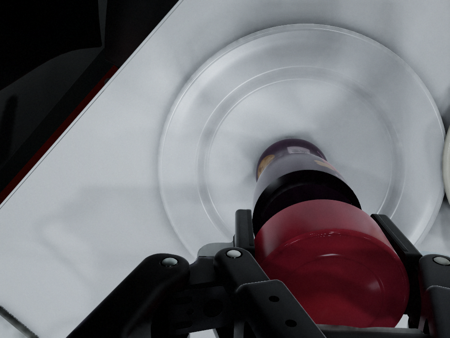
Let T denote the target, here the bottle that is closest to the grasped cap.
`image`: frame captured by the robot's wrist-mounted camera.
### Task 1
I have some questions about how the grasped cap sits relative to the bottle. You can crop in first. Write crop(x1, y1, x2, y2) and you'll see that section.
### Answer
crop(210, 108, 440, 338)
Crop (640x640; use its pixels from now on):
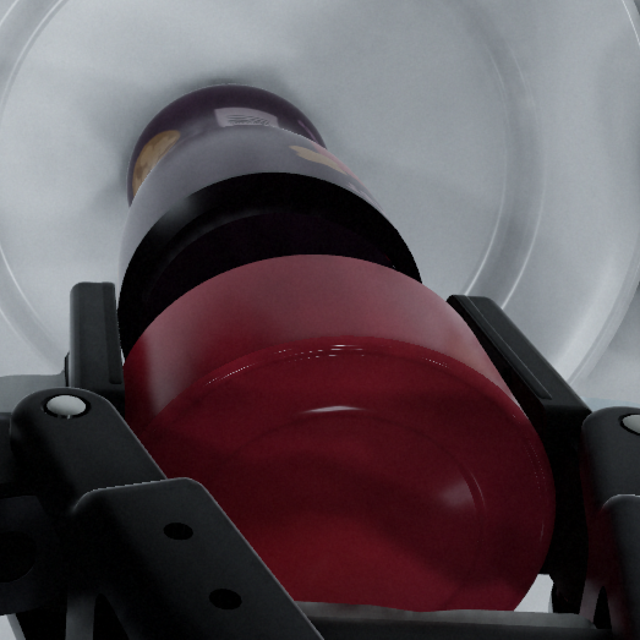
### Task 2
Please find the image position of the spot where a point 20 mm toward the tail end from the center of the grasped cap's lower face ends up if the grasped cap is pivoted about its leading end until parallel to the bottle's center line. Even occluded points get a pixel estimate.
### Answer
(323, 502)
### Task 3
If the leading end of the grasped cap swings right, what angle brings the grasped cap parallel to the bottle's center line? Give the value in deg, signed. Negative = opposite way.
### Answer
0
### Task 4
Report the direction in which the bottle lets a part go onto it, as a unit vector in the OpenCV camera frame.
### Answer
[0.09, -0.22, 0.97]
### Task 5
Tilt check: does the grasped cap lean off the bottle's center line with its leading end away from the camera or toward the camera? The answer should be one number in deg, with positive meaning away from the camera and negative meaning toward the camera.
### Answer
-9
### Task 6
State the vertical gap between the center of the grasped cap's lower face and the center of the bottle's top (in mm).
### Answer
25.0 mm
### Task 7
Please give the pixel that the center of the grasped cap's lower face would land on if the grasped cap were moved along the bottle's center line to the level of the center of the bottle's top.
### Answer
(277, 352)
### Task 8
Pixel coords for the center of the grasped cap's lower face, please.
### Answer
(299, 424)
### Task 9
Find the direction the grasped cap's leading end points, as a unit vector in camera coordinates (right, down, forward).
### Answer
[0.04, -0.37, 0.93]
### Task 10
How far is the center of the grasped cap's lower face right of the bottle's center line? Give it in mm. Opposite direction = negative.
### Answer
-0.3
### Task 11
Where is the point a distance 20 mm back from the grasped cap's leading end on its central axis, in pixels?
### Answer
(329, 525)
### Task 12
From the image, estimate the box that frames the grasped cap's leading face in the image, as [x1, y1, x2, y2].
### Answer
[109, 252, 493, 576]
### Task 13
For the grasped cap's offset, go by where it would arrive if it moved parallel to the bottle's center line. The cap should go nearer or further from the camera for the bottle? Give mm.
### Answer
Nearer, 0.8 mm.
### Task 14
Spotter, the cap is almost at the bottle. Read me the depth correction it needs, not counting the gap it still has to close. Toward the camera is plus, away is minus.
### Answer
+0.8 mm
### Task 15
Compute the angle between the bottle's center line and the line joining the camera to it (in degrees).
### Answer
23°
